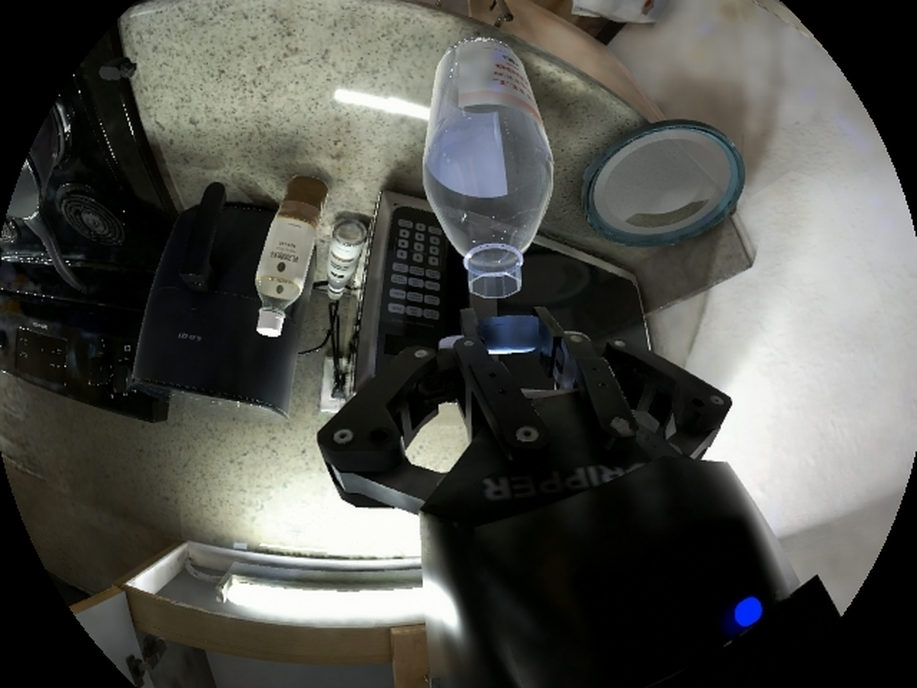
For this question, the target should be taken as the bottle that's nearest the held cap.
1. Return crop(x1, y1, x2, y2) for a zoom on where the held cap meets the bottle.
crop(410, 230, 560, 380)
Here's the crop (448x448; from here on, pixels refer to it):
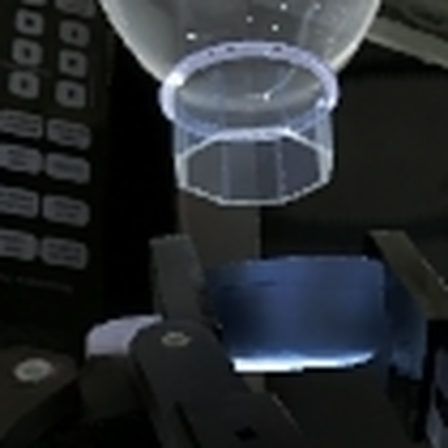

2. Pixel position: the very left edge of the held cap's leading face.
[189, 275]

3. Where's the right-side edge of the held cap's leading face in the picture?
[381, 263]

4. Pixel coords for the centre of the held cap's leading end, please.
[285, 269]

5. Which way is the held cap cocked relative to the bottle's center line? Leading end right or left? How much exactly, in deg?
Left, 1°

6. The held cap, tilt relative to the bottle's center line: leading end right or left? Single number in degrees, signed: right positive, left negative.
-1

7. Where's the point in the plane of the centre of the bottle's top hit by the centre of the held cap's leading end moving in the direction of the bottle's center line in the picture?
[282, 200]

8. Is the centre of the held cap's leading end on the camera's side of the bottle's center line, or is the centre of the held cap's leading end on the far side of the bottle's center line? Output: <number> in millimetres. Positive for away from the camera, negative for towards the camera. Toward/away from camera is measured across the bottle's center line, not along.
11.5

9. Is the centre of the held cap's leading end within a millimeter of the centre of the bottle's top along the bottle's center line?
No

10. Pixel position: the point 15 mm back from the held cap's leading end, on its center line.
[291, 358]

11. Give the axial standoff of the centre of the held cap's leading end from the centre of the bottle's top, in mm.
13.0 mm

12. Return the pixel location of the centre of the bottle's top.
[254, 170]

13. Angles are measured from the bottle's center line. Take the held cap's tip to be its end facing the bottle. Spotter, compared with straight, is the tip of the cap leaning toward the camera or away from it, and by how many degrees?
Toward the camera, 15°
